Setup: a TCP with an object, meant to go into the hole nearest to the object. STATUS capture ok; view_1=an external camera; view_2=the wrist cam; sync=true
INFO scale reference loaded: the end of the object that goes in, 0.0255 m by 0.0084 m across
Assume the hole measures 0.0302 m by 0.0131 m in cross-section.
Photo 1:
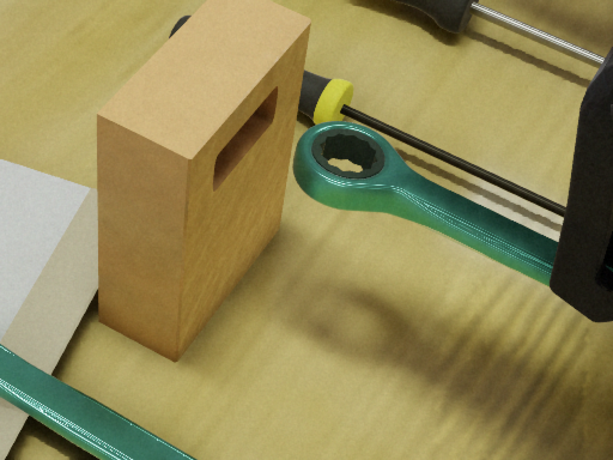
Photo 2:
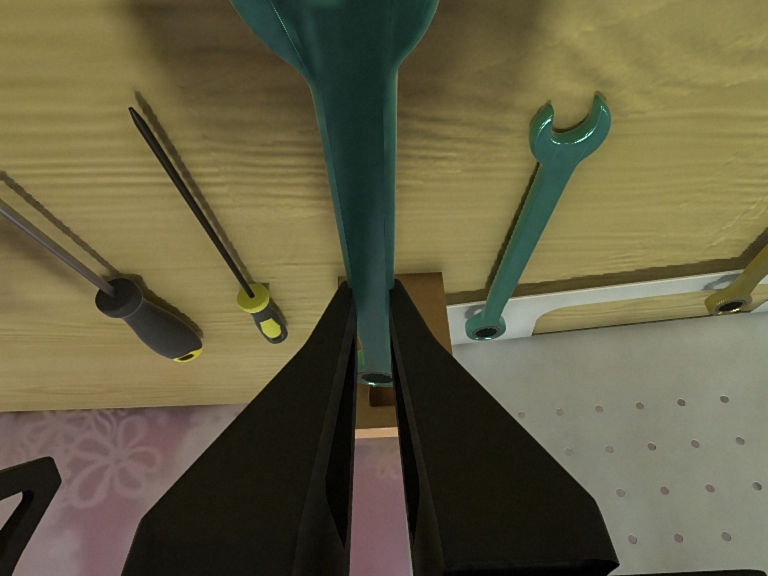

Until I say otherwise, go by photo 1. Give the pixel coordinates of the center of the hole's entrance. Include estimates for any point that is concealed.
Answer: [246, 138]

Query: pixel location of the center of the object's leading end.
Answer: [299, 143]

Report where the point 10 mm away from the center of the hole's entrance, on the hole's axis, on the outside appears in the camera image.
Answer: [281, 155]

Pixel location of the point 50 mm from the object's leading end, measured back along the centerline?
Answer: [483, 231]

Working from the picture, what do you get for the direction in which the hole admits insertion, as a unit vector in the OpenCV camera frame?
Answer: [-0.87, -0.43, 0.23]

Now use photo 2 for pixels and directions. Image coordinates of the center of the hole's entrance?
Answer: [400, 391]

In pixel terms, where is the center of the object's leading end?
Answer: [379, 377]

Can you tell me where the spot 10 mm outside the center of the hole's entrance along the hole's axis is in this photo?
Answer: [400, 385]

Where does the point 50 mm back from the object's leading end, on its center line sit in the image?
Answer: [375, 336]

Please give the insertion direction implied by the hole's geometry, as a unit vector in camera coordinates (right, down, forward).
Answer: [0.01, 0.47, 0.88]

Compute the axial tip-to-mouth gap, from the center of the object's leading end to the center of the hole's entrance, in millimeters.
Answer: 10 mm

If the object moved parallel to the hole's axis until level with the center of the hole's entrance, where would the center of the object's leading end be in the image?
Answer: [379, 383]

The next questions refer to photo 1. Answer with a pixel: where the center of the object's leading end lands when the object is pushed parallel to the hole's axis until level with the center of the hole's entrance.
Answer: [264, 126]

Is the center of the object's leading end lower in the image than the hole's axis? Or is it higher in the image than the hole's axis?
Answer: Higher

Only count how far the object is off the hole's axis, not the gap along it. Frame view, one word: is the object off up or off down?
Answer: up

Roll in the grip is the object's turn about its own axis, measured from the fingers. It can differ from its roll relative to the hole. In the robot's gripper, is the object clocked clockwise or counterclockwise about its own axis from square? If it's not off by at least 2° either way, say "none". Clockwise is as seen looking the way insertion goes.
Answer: Clockwise

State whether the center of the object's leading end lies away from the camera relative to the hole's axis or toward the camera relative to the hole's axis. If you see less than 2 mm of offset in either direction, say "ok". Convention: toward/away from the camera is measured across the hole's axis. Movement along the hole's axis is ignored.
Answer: Away

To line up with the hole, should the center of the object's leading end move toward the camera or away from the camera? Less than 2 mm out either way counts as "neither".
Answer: Toward

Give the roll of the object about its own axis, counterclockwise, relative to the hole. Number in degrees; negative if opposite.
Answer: -8

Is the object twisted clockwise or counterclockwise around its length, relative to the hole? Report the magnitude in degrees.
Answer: Clockwise, 8°
